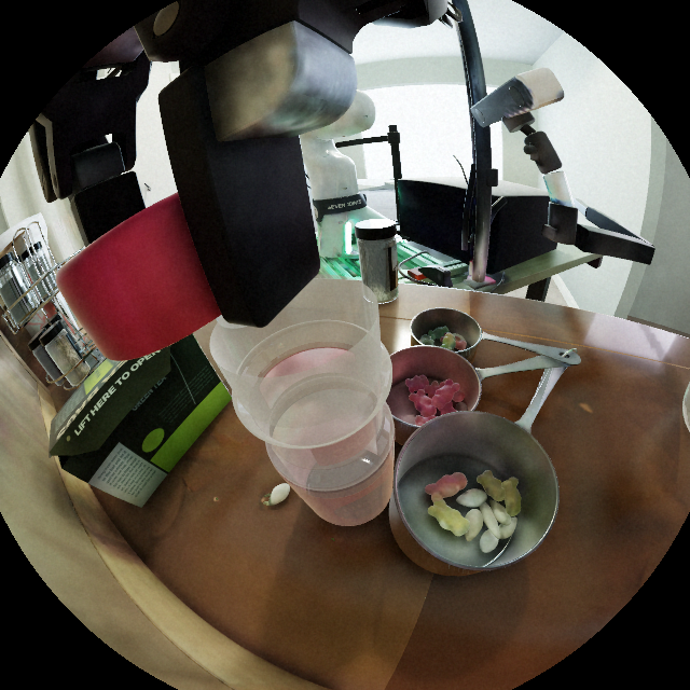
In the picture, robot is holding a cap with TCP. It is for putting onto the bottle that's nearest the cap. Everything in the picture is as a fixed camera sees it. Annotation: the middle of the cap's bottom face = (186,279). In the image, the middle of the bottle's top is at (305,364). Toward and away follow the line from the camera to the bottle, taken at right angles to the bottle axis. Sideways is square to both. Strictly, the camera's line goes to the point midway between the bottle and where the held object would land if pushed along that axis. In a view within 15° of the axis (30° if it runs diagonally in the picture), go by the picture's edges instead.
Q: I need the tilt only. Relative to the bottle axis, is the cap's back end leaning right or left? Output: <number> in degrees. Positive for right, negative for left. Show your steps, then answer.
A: Leading end at (186,279)
20 mm back along its center line: (152,205)
If it were straight, that would be at (157,202)
The difference has a component of 5.0 px left
At about 4.44 px/mm, that's 5.0 / 4.44 = 1.1 mm
Its back end leans asin(1.1 / 20) = 3° that way, so its leading end points right
=> -3
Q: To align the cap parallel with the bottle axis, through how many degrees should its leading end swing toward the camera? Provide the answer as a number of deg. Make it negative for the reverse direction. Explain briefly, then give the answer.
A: If it were straight, the cap would be seen about 75° from end-on
It's seen about 73° from end-on
Its back end leans 75 - 73 = 2° toward the camera, so its leading end points away from the camera
=> 2
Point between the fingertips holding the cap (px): (192,300)
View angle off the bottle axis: 48°
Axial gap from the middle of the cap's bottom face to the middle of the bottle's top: 35.5 mm
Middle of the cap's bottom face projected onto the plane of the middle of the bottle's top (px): (237,382)
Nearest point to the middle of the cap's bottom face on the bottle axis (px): (272,251)
